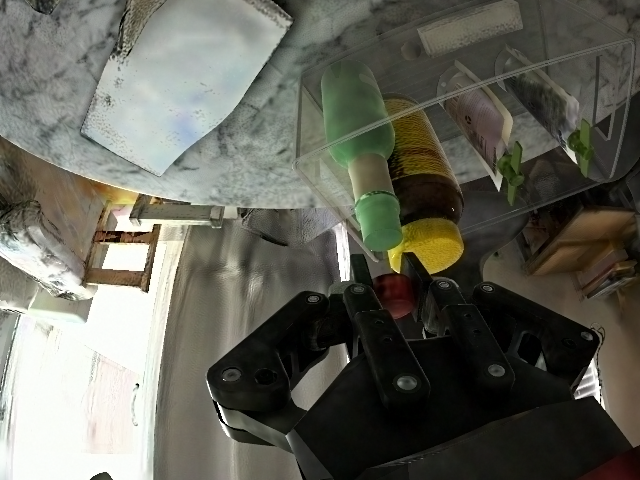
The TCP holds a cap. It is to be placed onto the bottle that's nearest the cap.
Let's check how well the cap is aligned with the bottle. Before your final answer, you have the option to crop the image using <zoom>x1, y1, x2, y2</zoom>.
<zoom>320, 220, 450, 350</zoom>
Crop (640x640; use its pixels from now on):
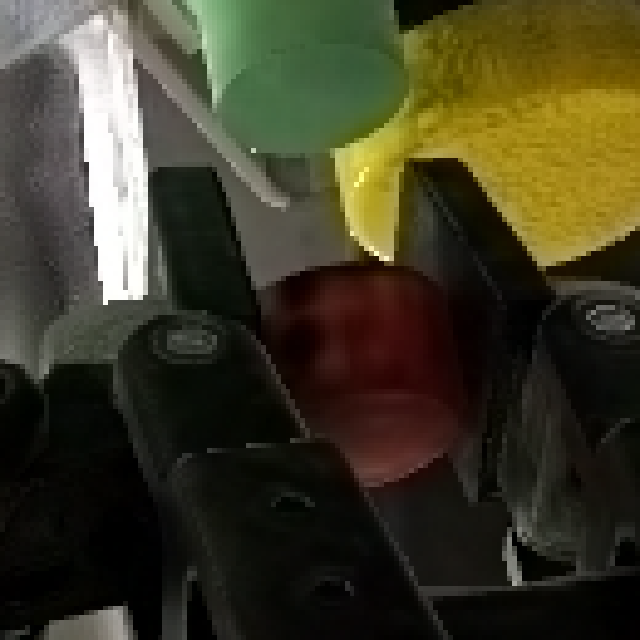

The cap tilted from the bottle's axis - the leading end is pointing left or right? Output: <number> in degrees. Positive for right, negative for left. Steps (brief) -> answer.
Leading end at (330, 326)
10 mm back along its center line: (346, 413)
If it were straight, that would be at (345, 417)
The difference has a component of 1.9 px right
At about 10.27 px/mm, that's 1.9 / 10.27 = 0.2 mm
Its rear end leans asin(0.2 / 10) = 1° that way, so its leading end points left
Answer: -1
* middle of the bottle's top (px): (313, 102)
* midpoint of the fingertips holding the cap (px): (298, 238)
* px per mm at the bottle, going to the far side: 5.1
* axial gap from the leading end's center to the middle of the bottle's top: 26.6 mm
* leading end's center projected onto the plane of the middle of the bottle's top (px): (293, 107)
